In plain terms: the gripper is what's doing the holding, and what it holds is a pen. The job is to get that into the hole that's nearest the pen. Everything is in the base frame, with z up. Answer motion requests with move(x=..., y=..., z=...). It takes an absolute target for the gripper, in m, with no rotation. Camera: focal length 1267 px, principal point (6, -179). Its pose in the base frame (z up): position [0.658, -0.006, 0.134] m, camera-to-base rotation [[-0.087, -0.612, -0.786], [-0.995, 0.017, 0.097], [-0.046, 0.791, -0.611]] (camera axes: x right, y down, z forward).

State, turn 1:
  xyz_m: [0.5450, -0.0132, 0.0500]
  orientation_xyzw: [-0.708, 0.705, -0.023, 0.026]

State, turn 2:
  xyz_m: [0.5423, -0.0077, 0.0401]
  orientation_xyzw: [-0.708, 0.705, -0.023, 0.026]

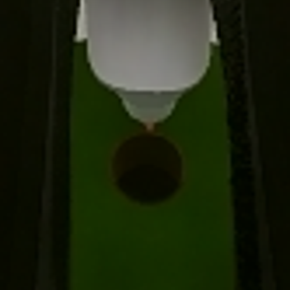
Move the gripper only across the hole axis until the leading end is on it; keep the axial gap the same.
move(x=0.5423, y=-0.0074, z=0.0382)
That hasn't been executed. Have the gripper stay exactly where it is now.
move(x=0.5423, y=-0.0077, z=0.0401)
